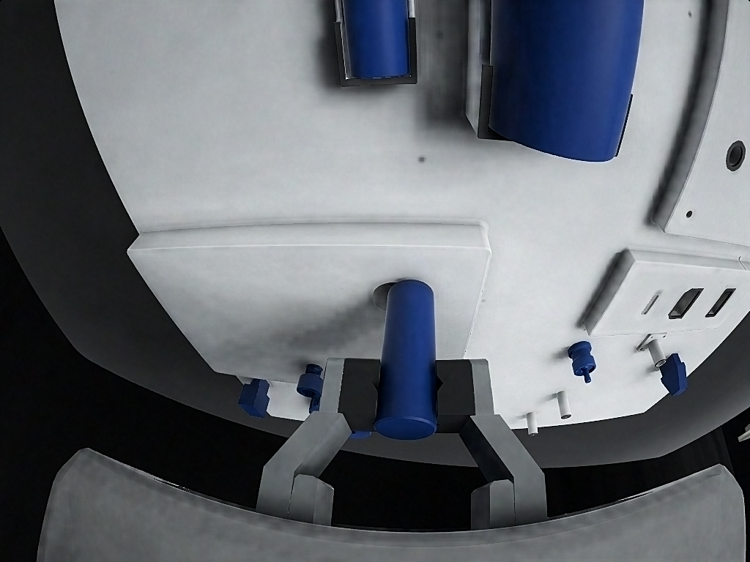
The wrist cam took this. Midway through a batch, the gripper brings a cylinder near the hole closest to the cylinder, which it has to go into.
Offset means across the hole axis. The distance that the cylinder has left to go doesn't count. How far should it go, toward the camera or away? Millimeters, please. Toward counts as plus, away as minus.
-4 mm

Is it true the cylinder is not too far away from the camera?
Yes

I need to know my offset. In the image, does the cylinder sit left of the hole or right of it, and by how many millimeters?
Right of it, 6 mm

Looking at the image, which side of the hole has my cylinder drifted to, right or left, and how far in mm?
Right, 6 mm

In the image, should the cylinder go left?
Yes

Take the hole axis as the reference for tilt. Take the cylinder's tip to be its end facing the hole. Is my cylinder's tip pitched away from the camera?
Yes.

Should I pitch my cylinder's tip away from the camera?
No.

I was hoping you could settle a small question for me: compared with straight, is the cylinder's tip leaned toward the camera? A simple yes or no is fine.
No
